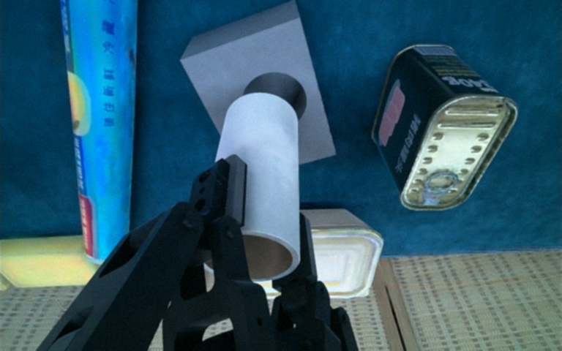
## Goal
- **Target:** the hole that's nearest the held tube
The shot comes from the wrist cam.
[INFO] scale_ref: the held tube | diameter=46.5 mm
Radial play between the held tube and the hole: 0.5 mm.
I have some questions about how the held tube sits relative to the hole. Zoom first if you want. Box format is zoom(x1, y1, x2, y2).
zoom(80, 0, 370, 290)
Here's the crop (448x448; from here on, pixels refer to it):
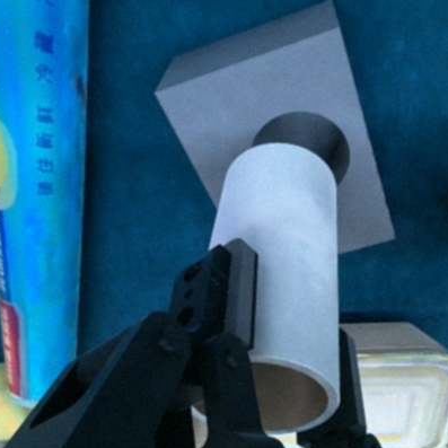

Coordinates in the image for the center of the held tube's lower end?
[280, 190]

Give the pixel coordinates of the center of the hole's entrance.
[300, 159]

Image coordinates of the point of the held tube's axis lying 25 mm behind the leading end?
[276, 231]

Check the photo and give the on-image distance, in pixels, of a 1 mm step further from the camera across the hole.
1.9

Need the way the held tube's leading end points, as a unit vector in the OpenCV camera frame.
[0.03, -0.73, 0.68]

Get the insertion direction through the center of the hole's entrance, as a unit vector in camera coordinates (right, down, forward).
[-0.03, -0.65, 0.76]

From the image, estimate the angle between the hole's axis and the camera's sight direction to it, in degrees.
27.8

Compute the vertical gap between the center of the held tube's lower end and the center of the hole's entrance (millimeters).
32.8

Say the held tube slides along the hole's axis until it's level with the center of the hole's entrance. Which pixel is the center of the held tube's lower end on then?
[281, 154]

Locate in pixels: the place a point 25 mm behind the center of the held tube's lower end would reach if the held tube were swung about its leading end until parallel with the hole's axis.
[279, 225]

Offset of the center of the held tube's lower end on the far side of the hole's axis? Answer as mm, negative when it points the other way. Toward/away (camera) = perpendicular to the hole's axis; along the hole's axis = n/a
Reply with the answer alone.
-2.8

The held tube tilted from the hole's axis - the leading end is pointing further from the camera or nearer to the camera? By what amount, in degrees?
6.5° nearer

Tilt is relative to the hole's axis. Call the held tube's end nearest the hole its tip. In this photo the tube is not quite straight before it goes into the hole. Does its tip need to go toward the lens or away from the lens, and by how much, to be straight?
Away from the lens, 6.5°

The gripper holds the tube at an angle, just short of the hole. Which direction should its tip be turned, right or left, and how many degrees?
Left, 3.3 degrees

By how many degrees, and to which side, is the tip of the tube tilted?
3.3° to the right
